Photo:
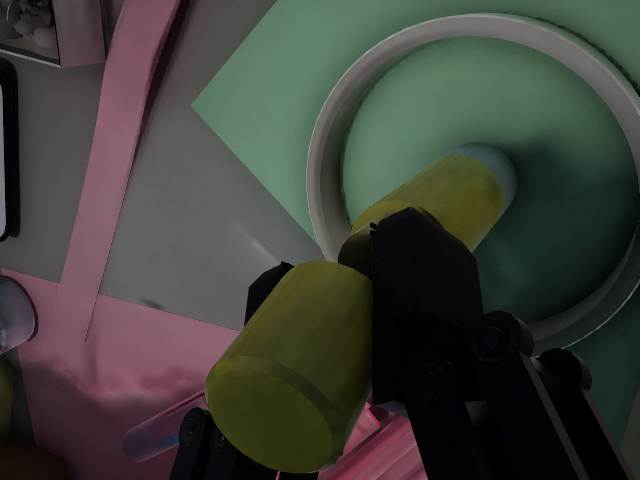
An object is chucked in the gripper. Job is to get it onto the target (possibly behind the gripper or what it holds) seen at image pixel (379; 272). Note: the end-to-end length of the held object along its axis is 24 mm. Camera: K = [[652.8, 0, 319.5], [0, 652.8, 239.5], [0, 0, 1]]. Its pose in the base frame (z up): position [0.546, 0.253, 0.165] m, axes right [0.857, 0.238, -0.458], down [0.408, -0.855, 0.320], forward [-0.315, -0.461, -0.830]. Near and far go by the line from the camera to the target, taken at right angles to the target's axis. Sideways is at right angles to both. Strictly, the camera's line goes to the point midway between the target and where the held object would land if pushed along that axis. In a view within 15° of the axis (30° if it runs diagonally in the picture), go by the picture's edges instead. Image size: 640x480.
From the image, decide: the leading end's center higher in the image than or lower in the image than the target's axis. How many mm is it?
0.1 mm lower
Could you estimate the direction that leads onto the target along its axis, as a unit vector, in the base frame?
[0.00, 0.00, -1.00]
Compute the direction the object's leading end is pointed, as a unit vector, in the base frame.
[-0.12, 0.17, -0.98]
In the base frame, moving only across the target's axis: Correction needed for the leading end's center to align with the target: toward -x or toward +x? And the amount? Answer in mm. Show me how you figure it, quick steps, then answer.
Move toward the bottom of the picture ≈ -0.1 mm, along [0.91, -0.41, 0.00]
Move away from the viewer ≈ -3.3 mm, along [-0.41, -0.91, 0.00]
x: -0.1 × 0.91 + -3.3 × -0.41 = 1.3 mm
So: 1.3 mm +x
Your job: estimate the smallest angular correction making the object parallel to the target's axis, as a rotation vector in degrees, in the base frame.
[-10, -7, 0]
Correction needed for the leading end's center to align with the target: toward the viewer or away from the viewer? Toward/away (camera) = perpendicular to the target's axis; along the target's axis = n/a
toward
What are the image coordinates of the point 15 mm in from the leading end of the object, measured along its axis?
(296, 377)
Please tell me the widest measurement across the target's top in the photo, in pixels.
94
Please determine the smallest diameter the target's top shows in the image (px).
79
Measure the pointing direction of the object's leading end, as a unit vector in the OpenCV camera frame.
[0.39, -0.51, 0.77]
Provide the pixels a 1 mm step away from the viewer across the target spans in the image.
4.9
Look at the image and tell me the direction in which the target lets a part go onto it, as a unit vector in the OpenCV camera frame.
[0.46, -0.32, 0.83]
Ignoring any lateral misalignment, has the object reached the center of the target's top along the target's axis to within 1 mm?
no
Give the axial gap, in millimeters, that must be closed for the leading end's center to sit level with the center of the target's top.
13.3 mm
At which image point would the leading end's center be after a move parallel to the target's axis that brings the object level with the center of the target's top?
(367, 284)
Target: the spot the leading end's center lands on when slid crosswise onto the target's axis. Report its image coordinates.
(346, 303)
